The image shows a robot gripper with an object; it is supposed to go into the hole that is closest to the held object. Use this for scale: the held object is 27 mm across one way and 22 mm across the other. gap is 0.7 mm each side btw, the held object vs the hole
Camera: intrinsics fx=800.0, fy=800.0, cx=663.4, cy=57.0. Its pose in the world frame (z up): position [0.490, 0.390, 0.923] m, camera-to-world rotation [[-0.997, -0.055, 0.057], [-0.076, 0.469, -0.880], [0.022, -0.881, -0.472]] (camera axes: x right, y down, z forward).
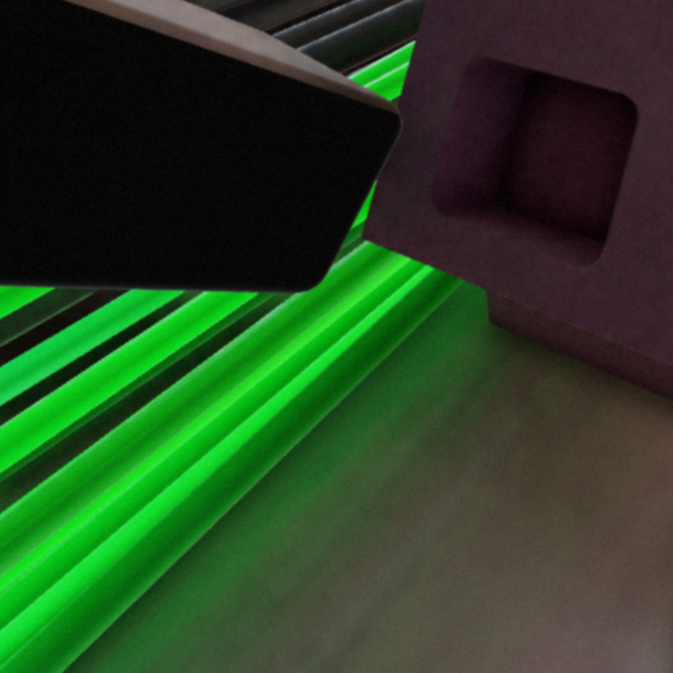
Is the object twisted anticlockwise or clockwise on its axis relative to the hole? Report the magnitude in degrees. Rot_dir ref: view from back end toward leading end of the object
Clockwise, 8.4°
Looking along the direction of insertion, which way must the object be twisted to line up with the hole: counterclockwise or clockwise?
counterclockwise
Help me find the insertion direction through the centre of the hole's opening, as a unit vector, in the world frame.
[-0.31, -0.78, -0.54]
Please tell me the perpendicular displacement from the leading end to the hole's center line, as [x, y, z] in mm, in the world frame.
[-14.6, 3.1, 3.9]
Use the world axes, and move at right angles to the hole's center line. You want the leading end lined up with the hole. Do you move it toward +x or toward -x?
-x
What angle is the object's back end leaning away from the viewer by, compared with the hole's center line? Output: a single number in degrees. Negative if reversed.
-0.3
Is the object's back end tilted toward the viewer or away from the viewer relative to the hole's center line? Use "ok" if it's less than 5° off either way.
ok
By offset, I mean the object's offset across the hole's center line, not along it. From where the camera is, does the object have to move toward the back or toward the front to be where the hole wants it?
front
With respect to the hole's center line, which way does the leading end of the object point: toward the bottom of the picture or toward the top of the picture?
Down
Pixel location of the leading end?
(294, 157)
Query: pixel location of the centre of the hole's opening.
(529, 156)
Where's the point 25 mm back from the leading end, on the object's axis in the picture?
(74, 107)
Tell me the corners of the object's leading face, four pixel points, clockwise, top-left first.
(269, 36), (418, 117), (324, 298), (181, 193)
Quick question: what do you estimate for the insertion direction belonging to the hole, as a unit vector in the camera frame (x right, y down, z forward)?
[0.36, 0.13, 0.93]
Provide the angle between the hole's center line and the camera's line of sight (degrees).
30.3°
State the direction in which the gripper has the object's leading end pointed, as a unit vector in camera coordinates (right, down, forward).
[0.34, 0.28, 0.90]
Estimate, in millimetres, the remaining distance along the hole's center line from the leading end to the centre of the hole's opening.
25.8 mm
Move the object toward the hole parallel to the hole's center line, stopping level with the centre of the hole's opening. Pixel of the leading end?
(435, 160)
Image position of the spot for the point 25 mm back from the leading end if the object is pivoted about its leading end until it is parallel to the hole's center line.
(64, 153)
